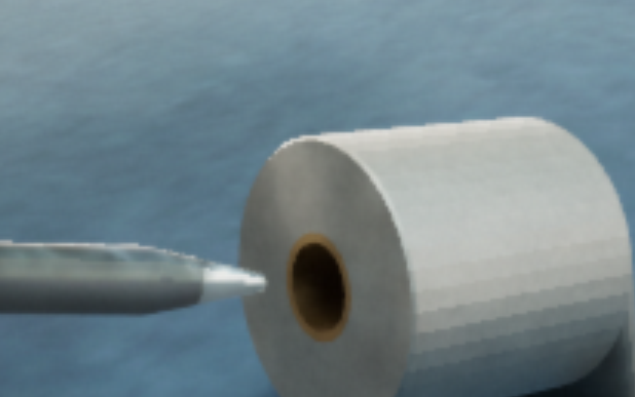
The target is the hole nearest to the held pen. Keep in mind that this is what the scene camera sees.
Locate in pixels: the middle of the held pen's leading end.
(260, 282)

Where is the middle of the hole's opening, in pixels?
(317, 287)

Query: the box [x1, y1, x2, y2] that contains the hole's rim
[291, 242, 345, 333]

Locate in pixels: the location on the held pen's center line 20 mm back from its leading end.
(145, 280)

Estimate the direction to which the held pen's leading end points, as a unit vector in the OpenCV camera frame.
[0.78, 0.03, 0.62]

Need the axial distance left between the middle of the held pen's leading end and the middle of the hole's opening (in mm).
10

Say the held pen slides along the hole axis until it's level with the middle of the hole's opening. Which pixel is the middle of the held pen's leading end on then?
(314, 274)

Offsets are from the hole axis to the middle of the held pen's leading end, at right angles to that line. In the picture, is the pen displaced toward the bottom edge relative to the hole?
No

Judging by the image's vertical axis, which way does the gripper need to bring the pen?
Down

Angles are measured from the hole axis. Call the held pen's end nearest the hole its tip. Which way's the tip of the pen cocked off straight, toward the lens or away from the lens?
Away

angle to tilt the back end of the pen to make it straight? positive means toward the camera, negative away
-5°

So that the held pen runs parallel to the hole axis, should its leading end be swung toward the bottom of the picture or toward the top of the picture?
Up

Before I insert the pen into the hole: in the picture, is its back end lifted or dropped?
Lifted

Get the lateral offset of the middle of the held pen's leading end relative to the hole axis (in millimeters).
2
